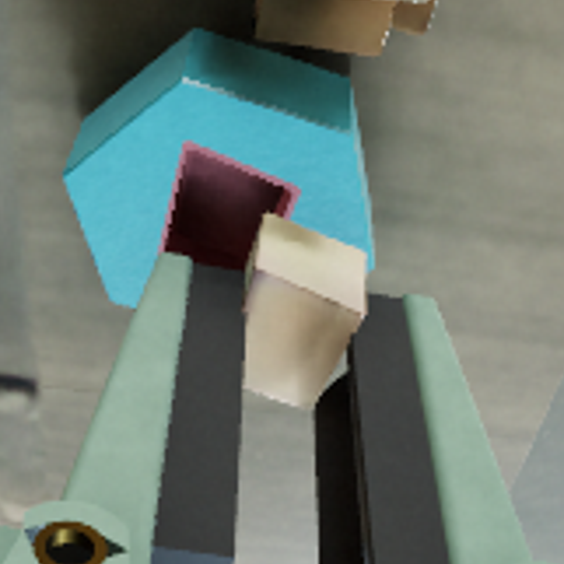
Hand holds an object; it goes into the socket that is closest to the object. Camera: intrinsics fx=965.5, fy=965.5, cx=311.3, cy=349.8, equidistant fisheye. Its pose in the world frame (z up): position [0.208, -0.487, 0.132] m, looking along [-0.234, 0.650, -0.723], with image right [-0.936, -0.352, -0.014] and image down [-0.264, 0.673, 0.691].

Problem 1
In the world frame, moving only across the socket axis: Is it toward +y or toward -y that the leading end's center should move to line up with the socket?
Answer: +y
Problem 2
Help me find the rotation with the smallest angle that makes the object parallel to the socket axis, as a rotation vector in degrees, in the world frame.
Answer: [2, 1, 0]
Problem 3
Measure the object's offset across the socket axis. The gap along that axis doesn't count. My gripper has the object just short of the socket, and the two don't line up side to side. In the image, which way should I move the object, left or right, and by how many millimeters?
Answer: Left, 10.7 mm
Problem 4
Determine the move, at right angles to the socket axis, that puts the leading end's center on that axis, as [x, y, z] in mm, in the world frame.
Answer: [9.6, 5.9, 0.0]
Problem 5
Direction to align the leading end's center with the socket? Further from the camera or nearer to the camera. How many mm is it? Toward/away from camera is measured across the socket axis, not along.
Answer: further, 3.4 mm
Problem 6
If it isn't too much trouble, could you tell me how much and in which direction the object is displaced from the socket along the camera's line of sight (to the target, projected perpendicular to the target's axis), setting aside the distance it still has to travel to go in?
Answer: 3.4 mm toward the camera
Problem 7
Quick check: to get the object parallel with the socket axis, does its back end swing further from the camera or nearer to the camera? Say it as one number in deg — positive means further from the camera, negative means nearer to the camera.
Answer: -2
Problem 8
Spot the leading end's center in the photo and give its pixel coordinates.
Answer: [291, 282]
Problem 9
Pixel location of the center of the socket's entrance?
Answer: [220, 223]
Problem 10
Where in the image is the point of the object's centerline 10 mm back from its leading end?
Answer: [289, 334]
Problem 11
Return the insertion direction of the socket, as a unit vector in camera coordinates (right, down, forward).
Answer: [0.01, -0.69, 0.72]
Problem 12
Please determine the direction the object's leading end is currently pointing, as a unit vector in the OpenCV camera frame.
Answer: [0.01, -0.71, 0.70]
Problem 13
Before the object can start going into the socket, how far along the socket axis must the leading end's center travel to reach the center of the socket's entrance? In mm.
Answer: 16.2 mm
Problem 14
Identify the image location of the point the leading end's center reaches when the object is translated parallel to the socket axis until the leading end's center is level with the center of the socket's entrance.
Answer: [294, 212]
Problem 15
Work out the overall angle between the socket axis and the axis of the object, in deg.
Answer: 2°
